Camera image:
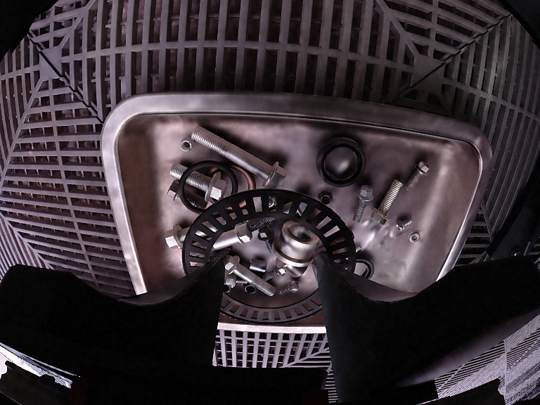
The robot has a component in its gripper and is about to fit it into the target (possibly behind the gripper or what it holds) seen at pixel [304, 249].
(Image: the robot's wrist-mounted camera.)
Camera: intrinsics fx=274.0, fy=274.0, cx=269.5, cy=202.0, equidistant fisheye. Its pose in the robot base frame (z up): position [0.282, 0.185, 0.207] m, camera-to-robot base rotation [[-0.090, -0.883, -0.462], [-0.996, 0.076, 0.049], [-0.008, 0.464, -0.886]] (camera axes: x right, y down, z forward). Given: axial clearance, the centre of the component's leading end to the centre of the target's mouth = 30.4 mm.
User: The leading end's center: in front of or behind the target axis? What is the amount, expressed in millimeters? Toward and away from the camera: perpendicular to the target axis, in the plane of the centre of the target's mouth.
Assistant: in front, 12.4 mm
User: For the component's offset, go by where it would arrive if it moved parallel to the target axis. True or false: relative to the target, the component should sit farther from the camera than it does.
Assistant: True
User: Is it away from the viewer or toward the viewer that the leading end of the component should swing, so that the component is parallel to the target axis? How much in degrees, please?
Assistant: toward, 0.9°
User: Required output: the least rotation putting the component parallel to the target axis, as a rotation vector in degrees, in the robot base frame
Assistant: [0, -1, 0]
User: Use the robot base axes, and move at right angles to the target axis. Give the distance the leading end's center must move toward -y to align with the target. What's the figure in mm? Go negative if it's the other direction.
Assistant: 21.6
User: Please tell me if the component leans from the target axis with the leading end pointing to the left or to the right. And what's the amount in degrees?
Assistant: left, 0.2°
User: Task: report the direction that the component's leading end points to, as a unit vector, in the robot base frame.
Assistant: [-0.02, 0.00, -1.00]
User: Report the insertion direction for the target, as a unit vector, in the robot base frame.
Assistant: [0.00, 0.00, -1.00]
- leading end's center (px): (268, 268)
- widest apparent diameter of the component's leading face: 172 px
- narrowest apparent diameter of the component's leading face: 133 px
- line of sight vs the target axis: 37.9°
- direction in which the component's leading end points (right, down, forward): [0.01, -0.45, 0.89]
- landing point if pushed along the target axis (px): (269, 236)
